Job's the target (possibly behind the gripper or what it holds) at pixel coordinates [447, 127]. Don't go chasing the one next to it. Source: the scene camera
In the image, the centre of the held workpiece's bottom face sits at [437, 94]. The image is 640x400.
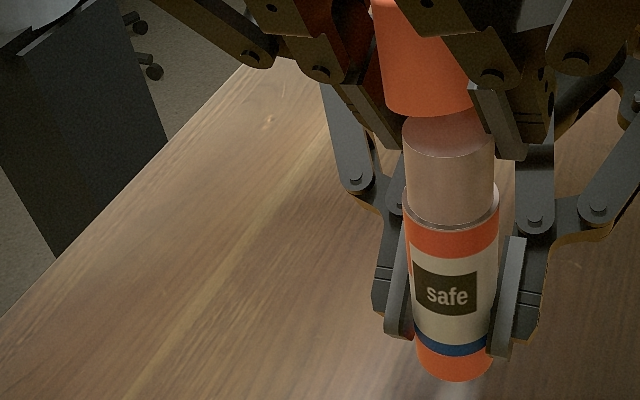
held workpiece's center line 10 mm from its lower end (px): [432, 57]
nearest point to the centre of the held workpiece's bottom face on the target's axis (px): [447, 107]

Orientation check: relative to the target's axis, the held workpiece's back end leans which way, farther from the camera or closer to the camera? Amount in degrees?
farther, 11.0 deg

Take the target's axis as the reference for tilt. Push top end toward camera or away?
toward

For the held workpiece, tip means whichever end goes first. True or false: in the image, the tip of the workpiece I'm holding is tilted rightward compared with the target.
True

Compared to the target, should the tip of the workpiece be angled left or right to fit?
Left.
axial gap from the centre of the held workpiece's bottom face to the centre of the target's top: 6.5 mm

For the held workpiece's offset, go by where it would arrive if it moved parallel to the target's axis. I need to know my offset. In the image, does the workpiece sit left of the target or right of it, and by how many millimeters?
Left of it, 2.4 mm

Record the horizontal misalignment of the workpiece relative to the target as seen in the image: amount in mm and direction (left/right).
2.4 mm left
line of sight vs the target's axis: 53.1 deg
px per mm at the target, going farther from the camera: 2.3
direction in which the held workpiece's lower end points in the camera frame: [0.19, 0.84, 0.50]
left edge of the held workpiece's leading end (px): [385, 100]
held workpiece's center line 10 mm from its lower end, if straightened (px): [435, 60]
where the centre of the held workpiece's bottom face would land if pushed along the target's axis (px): [437, 114]

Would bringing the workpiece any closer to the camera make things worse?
No

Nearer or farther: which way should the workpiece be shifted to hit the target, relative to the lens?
Nearer
